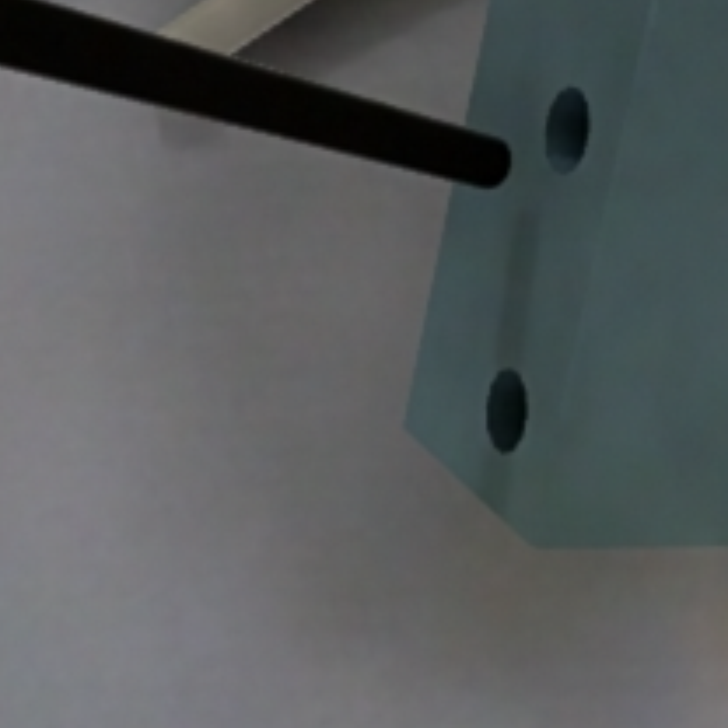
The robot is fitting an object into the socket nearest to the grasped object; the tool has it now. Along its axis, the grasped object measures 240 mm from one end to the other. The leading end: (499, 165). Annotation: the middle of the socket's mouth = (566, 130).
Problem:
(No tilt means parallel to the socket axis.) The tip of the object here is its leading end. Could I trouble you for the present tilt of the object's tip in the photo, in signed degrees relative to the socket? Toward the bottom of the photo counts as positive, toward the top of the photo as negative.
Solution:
+7°
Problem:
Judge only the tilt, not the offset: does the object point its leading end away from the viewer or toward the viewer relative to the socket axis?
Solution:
away
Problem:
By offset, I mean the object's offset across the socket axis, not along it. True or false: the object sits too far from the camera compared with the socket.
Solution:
True
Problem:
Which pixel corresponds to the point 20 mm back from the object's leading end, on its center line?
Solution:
(295, 109)
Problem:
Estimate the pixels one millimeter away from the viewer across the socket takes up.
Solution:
6.1
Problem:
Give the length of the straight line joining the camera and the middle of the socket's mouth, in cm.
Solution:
15.0 cm
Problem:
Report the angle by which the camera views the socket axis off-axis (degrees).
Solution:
60
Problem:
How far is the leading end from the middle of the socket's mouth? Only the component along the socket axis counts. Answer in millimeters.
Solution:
3.1 mm
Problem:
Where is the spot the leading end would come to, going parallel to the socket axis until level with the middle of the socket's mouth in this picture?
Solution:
(532, 169)
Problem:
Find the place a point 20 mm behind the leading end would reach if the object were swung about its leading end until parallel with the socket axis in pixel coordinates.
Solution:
(271, 139)
